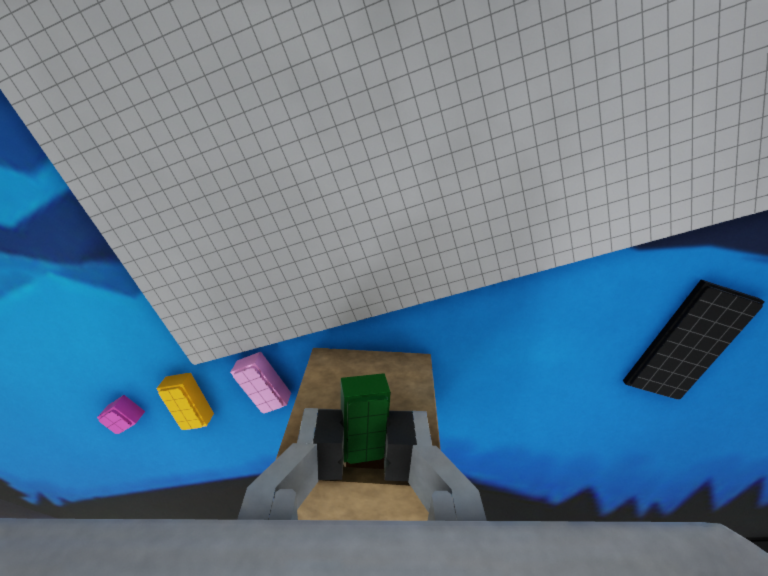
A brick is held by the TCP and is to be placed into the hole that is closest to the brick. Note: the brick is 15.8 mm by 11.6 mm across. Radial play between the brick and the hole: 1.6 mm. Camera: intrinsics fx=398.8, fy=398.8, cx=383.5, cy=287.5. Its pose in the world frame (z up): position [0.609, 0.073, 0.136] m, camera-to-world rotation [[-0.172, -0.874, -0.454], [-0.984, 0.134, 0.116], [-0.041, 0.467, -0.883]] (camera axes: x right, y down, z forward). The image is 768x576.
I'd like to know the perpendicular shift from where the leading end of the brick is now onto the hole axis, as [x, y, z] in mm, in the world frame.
[-0.3, -1.5, -2.7]
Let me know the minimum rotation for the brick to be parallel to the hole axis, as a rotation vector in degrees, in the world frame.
[0, 0, 1]
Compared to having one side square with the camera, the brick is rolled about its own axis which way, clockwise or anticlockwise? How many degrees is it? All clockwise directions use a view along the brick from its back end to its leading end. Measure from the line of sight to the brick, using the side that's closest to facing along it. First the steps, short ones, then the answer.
Across its leading end, its midline runs from [342, 454] to [383, 448]
Square to the camera, that would run from [342, 450] to [384, 451]
So it's rolled about 12° anticlockwise
So: anticlockwise, 12°
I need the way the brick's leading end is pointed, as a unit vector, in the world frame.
[-0.97, 0.22, 0.00]
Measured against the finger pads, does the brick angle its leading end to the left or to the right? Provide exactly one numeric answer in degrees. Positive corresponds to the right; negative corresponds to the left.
0
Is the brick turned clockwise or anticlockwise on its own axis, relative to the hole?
anticlockwise
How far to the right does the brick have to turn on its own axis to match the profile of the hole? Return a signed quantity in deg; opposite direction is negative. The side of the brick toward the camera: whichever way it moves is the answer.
-15
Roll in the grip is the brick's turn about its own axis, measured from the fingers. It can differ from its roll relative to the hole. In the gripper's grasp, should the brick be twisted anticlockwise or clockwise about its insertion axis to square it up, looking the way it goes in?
Clockwise
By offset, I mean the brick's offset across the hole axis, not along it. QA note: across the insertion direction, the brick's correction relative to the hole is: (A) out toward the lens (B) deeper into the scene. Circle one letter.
B
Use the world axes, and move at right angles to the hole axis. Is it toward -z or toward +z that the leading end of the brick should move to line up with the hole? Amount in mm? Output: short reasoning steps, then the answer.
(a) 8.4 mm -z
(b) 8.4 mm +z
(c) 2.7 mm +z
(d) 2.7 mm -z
Move to the right ≈ 1.7 mm, along [-0.21, -0.98, -0.06]
Move away from the viewer ≈ 2.6 mm, along [0.01, 0.06, -1.00]
z: 1.7 × -0.06 + 2.6 × -1.0 = -2.7 mm
So: d
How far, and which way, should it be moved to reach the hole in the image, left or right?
1.7 mm right
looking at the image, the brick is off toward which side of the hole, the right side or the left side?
the left side
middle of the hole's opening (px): [367, 451]
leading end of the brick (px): [363, 451]
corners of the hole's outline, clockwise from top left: [345, 434], [392, 437], [391, 469], [340, 466]
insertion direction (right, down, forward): [-0.04, 0.88, 0.47]
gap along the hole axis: 3.2 mm
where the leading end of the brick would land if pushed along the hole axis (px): [363, 457]
